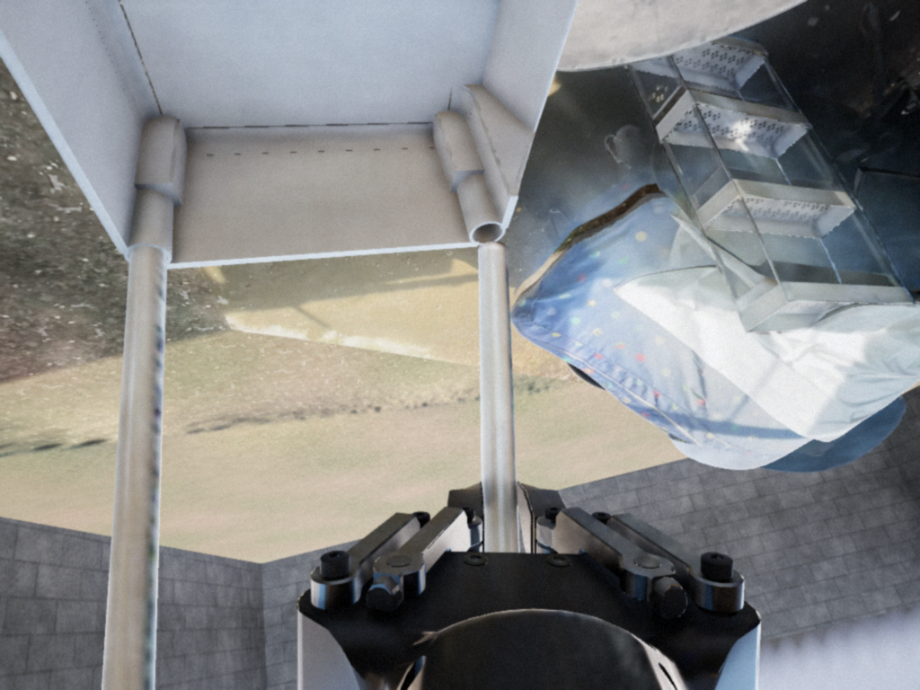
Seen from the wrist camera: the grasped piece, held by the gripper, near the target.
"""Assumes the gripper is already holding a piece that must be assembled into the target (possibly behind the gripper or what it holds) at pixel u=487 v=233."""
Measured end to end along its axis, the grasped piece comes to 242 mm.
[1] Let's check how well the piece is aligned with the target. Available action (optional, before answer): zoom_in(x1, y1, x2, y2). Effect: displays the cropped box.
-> zoom_in(380, 170, 560, 350)
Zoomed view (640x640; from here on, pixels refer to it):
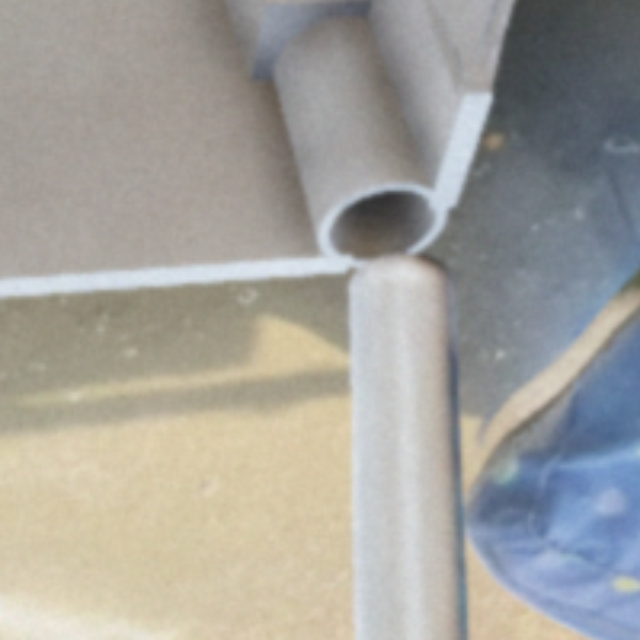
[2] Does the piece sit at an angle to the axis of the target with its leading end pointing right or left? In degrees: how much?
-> right, 12 degrees
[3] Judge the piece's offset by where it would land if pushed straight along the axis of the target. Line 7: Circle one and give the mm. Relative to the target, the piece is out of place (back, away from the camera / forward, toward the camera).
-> Back, away from the camera, 1.8 mm
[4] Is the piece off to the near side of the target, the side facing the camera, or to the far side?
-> far
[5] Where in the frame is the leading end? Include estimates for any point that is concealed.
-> (402, 282)
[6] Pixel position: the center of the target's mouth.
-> (382, 226)
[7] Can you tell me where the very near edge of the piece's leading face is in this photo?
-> (394, 252)
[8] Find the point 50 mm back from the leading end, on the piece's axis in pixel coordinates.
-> (411, 609)
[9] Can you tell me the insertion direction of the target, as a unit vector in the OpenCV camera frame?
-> [-0.20, -0.88, 0.44]
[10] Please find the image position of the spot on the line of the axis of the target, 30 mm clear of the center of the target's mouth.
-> (433, 406)
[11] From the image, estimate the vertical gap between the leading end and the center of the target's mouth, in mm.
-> 8.6 mm
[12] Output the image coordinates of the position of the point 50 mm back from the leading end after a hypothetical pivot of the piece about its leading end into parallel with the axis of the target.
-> (491, 599)
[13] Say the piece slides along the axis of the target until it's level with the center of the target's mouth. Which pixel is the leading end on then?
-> (388, 233)
